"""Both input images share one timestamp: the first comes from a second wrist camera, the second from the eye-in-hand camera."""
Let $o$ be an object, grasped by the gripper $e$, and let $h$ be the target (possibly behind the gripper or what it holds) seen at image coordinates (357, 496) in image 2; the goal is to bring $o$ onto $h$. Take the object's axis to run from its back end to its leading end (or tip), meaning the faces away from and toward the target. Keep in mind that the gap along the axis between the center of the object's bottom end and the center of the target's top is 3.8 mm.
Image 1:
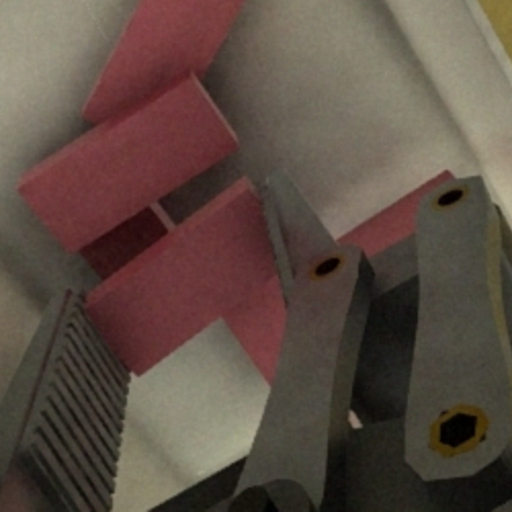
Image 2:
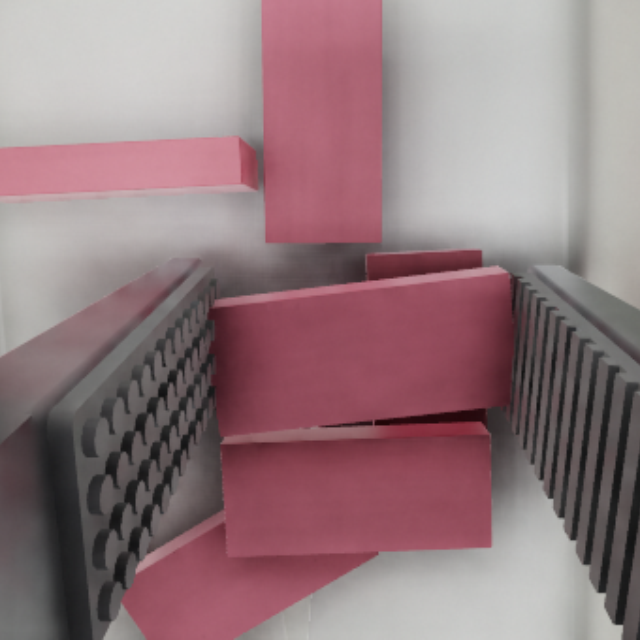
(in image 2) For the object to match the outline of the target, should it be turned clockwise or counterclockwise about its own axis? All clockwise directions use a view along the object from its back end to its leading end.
Clockwise
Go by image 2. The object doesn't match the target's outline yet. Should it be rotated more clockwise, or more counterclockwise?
It should be rotated more clockwise.
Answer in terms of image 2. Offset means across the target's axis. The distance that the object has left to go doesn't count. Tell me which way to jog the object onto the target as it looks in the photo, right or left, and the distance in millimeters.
Left, 2 millimeters
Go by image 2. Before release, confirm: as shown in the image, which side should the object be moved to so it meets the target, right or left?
Left
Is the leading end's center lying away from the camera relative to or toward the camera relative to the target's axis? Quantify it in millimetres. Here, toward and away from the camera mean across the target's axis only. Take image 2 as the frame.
Toward, 26 mm
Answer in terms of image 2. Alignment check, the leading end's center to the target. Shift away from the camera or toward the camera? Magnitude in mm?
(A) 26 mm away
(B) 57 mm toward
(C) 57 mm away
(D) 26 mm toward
A
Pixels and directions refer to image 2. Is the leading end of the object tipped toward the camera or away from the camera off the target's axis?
Toward
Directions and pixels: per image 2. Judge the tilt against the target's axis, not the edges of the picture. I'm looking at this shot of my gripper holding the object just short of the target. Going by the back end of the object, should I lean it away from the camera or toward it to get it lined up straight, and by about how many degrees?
Toward the camera, 5°
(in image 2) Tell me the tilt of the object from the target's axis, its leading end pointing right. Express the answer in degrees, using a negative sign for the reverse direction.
1
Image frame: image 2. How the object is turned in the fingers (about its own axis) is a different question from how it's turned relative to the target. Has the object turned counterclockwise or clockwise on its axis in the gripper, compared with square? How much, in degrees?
Counterclockwise, 8°
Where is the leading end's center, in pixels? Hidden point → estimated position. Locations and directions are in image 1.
[191, 268]
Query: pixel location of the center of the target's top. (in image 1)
[129, 168]
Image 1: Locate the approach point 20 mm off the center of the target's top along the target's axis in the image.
[128, 213]
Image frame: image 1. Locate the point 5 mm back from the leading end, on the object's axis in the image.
[191, 279]
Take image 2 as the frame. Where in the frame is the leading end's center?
[360, 344]
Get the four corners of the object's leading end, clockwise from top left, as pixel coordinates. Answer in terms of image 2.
[208, 299], [498, 265], [508, 388], [228, 420]
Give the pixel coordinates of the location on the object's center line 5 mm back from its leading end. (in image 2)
[360, 353]
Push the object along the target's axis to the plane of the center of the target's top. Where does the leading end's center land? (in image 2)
[359, 340]
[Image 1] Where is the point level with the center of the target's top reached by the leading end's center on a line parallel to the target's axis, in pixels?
[190, 258]
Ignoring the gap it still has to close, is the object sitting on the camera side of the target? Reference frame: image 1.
No
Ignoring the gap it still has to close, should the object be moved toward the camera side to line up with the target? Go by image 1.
Yes
